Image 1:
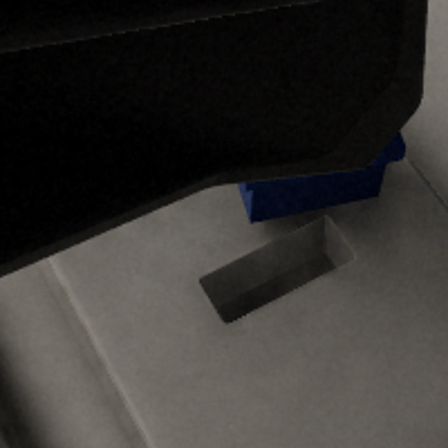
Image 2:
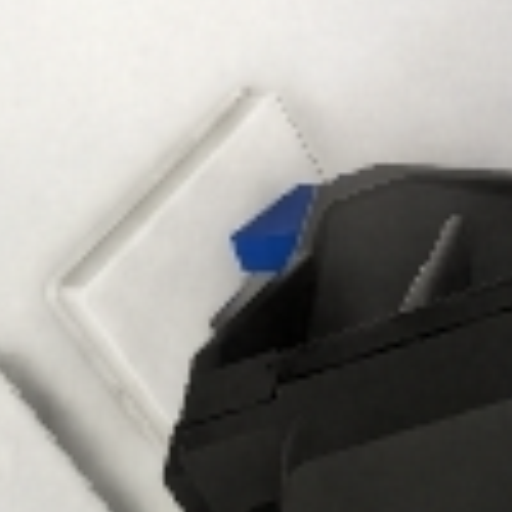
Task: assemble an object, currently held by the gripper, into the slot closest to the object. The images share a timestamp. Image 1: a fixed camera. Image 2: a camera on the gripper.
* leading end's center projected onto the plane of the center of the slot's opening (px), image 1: [308, 193]
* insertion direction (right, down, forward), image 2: [-0.64, 0.00, 0.77]
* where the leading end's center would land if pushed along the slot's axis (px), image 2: [267, 226]
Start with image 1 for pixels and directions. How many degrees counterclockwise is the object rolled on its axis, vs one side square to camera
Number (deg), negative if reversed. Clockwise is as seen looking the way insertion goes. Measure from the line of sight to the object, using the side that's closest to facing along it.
+24
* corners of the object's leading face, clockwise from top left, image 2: [229, 236], [297, 184], [310, 217], [242, 271]
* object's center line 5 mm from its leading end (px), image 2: [292, 228]
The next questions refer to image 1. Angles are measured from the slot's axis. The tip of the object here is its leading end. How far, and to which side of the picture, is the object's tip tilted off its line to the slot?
4° to the left
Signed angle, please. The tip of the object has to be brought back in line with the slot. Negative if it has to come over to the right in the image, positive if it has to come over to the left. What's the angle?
-4°
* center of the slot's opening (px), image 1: [278, 267]
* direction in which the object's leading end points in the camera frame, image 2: [-0.69, 0.05, 0.73]
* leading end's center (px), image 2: [270, 226]
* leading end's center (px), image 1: [308, 190]
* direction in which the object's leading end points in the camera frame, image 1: [-0.07, 0.51, 0.86]
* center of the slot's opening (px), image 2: [256, 298]
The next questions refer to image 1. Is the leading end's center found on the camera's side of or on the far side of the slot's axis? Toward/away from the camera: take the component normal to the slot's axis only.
far side
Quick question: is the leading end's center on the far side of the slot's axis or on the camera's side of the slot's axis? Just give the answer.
far side
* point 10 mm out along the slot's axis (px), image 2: [297, 307]
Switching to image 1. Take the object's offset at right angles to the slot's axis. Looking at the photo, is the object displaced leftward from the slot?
No
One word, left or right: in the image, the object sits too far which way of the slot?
right
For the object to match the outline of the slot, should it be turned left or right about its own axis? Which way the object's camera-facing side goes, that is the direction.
right
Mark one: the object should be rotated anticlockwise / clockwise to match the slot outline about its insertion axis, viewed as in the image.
anticlockwise
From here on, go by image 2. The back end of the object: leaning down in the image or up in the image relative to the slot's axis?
up
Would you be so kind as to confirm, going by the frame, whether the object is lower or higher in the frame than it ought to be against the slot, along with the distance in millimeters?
Higher, 12.0 mm
